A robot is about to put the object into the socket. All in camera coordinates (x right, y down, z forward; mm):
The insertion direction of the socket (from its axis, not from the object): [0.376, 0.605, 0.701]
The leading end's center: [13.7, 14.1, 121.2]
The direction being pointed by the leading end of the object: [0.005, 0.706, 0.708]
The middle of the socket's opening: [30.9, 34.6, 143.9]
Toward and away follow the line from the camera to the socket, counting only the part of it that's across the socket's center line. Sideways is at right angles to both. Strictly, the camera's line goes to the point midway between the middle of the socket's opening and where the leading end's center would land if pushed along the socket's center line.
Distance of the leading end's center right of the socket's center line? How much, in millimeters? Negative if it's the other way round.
-4.0
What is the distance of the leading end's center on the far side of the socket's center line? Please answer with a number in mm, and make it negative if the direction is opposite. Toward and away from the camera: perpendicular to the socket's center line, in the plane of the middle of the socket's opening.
2.1
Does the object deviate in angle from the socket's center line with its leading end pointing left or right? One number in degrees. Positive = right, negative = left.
-22
